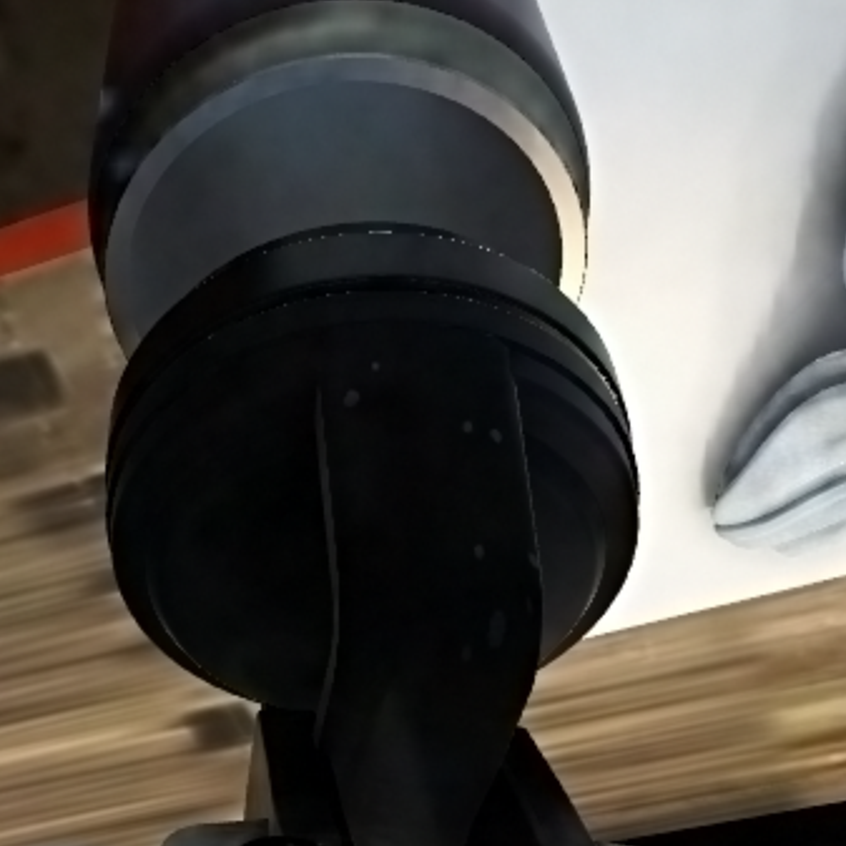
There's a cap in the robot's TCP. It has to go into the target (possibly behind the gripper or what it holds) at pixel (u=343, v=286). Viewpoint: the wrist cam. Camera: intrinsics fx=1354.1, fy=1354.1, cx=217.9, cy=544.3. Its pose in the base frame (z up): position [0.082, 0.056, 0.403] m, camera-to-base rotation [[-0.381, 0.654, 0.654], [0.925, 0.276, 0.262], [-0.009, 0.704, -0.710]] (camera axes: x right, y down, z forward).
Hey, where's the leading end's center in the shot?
x=358, y=410

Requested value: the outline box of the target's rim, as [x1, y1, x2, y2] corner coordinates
[126, 80, 562, 450]

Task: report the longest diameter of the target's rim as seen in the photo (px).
439 px

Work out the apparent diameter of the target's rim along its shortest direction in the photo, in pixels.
366 px

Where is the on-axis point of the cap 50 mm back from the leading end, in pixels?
x=380, y=661

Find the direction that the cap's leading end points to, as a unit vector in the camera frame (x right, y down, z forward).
[0.01, -0.73, 0.68]

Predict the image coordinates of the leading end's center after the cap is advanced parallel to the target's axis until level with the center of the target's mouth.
x=351, y=338

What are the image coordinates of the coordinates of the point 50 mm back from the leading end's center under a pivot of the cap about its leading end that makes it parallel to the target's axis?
x=383, y=652

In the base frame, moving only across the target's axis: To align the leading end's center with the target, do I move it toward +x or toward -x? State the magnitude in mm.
-x, 8.8 mm

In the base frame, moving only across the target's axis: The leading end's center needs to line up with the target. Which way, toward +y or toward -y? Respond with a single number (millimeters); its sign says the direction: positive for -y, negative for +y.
5.8

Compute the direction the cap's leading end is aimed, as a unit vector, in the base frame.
[-0.04, -0.01, -1.00]

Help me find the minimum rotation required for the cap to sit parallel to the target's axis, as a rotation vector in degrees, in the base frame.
[1, -2, 0]

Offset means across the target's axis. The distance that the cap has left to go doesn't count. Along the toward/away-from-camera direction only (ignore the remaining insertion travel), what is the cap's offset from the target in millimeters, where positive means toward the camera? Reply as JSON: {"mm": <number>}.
{"mm": -10.5}

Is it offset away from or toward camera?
Away

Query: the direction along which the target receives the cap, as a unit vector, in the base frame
[0.00, 0.00, -1.00]

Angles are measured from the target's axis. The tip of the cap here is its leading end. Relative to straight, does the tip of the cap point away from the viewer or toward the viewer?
toward
